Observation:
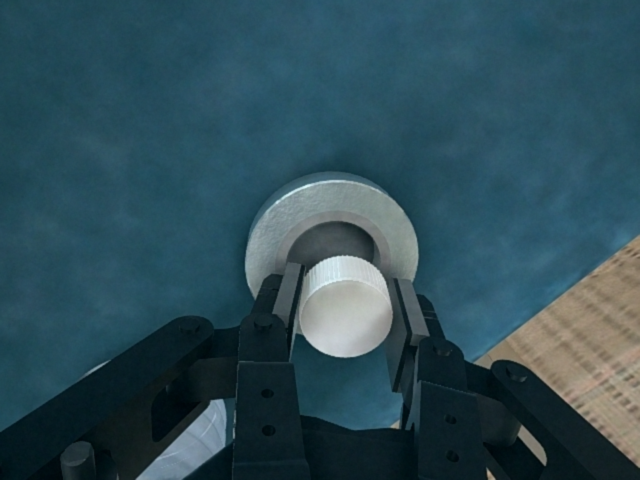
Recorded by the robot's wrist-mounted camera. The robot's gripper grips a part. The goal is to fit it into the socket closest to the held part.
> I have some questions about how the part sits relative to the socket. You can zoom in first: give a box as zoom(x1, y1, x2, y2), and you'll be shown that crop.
zoom(250, 230, 440, 420)
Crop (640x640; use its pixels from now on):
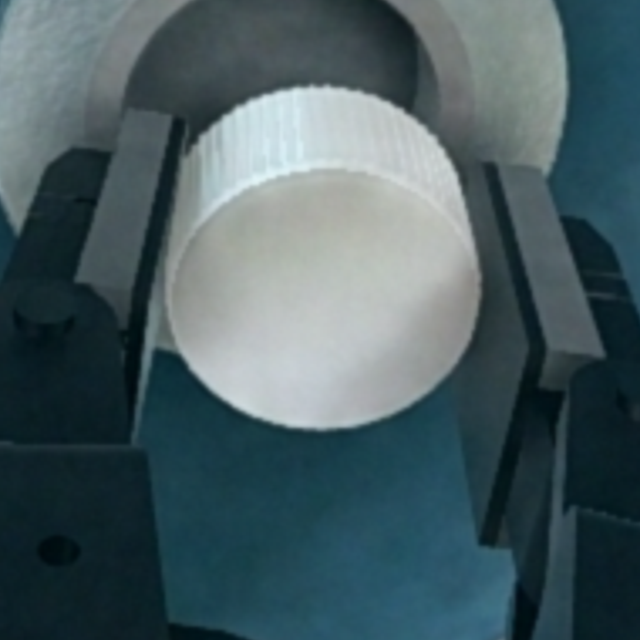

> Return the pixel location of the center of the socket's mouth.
(281, 121)

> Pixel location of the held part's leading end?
(314, 218)

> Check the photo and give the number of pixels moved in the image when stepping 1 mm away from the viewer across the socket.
7.9

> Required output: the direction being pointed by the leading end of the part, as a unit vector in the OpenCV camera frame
[0.00, -0.38, 0.93]

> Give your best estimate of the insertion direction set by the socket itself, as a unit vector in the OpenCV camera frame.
[-0.11, -0.38, 0.92]

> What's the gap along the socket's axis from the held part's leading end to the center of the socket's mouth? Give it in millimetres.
6.0 mm

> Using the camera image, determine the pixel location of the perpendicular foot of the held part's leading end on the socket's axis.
(289, 145)

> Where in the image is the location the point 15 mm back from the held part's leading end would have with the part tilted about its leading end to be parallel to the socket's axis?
(338, 292)

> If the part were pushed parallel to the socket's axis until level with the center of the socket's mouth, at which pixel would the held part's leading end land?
(306, 192)

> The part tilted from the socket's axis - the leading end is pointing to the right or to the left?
Right

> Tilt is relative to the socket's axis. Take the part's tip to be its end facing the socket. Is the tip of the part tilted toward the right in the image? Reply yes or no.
yes

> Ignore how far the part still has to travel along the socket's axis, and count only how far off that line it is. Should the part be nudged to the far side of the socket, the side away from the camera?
No

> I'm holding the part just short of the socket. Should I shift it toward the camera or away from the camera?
I should shift it toward the camera.

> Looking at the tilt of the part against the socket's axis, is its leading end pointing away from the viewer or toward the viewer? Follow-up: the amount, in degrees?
Away, 1.9°
